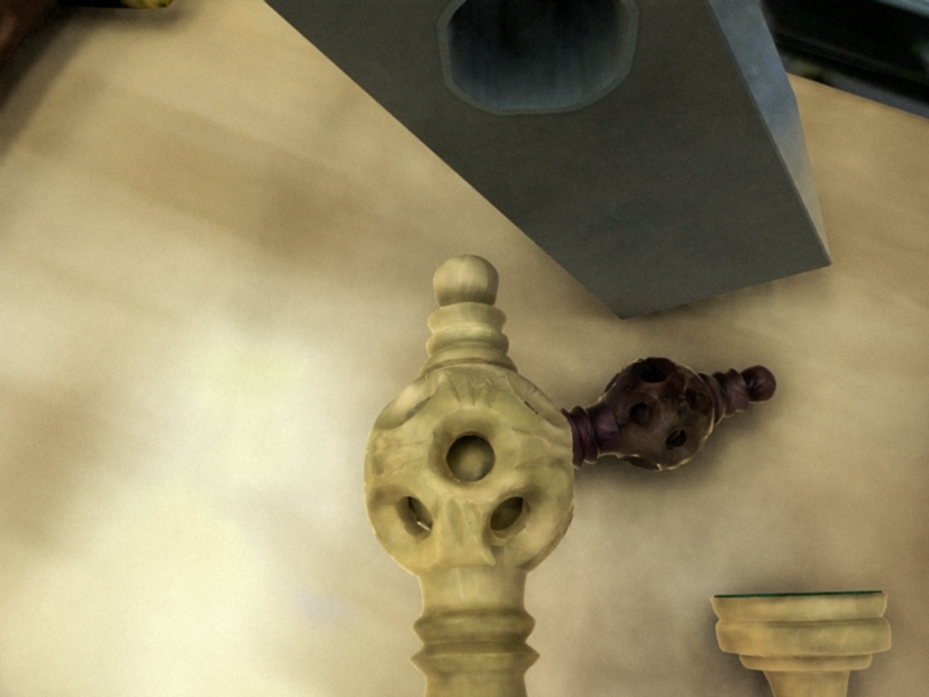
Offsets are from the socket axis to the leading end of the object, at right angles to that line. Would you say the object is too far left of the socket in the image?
Yes

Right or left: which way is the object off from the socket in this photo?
It's off to the left.

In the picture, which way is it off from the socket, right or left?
left

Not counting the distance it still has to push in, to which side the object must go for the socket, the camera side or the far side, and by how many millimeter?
To the camera side, 1.7 mm.

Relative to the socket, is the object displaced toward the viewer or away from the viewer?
Away from the viewer
